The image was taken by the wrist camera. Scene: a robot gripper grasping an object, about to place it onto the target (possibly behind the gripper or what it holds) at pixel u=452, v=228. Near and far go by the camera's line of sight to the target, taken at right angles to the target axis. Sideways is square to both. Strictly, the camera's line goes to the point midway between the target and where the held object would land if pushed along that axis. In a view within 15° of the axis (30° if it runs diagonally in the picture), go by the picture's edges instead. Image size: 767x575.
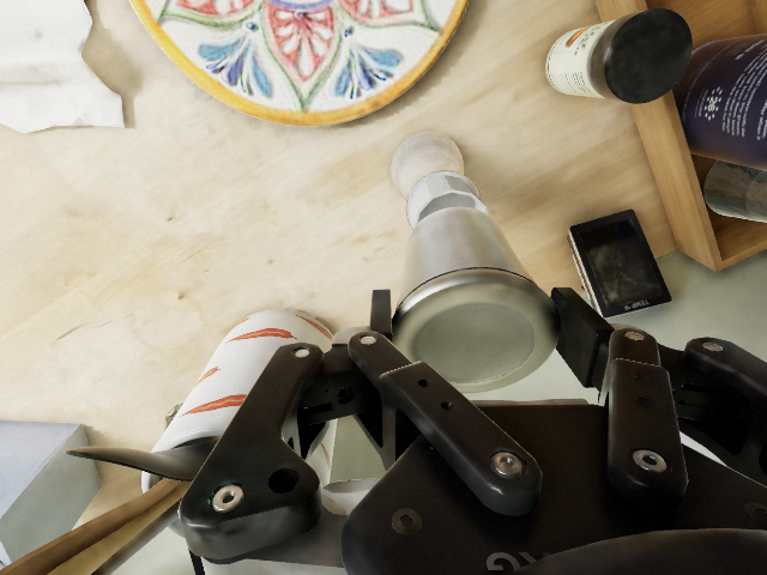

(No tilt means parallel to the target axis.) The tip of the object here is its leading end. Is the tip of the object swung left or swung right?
It's swung right.
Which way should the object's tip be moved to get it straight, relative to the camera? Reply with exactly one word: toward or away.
away
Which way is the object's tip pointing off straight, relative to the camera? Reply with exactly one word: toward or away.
toward
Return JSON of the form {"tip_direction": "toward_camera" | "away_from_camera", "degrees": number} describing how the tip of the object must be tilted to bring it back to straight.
{"tip_direction": "away_from_camera", "degrees": 13}
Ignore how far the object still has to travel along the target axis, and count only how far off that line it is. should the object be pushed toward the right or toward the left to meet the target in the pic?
toward the right
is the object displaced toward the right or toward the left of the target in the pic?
toward the left
